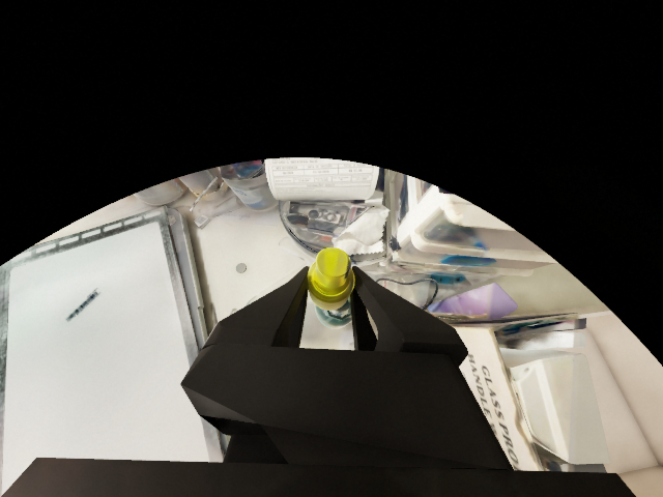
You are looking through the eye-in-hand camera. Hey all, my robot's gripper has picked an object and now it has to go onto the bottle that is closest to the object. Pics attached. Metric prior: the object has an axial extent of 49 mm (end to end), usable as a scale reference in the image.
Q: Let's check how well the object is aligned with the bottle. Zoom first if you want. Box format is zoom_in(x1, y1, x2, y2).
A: zoom_in(280, 220, 390, 330)
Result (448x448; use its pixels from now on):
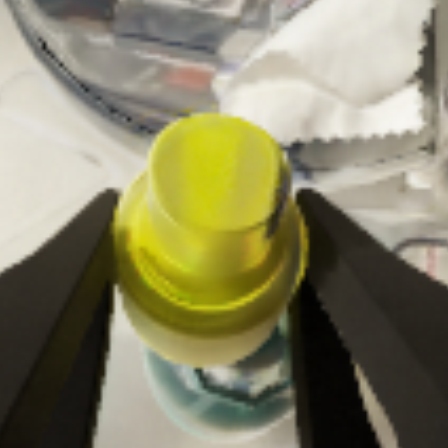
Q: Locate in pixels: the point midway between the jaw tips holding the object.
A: (205, 220)
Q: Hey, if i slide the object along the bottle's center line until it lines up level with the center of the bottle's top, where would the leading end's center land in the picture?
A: (199, 289)
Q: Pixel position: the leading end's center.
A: (202, 281)
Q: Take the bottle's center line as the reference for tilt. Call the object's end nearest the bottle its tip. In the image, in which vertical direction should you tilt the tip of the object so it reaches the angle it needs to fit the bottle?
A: Up
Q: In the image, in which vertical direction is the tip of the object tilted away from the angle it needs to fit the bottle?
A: Down
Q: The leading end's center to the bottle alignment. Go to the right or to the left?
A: right
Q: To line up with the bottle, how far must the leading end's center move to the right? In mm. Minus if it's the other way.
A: +8.4
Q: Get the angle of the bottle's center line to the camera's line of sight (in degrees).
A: 8 deg
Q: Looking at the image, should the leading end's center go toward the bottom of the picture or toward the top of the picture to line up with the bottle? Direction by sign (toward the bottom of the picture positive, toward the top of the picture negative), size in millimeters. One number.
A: +8.1
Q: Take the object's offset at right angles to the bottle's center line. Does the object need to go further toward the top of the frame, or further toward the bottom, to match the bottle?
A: Further toward the bottom
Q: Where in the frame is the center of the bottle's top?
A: (247, 335)
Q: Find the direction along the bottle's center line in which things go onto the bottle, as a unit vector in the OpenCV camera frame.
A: [-0.06, 0.35, 0.93]
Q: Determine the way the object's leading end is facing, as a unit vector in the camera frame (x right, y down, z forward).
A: [-0.05, 0.44, 0.90]
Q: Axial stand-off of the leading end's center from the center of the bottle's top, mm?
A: Unclear when looking along the axis: probably 0 to 16 mm. A look from the side would settle it.
